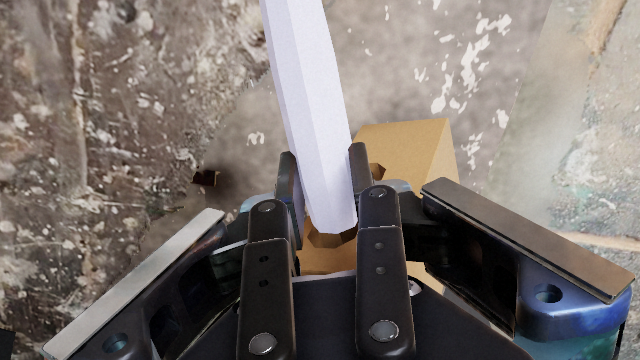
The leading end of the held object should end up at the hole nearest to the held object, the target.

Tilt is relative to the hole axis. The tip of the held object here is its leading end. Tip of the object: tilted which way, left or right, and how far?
6° to the left
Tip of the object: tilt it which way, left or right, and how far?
6° to the right
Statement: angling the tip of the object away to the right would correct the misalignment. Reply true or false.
true
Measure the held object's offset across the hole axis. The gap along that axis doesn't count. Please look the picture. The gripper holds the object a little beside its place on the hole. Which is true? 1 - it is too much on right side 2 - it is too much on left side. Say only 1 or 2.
1
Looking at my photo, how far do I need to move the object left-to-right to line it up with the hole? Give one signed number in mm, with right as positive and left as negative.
-2.5 mm
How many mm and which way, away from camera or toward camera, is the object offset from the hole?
9.3 mm toward the camera.
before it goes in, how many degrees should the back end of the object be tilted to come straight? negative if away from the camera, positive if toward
+2°
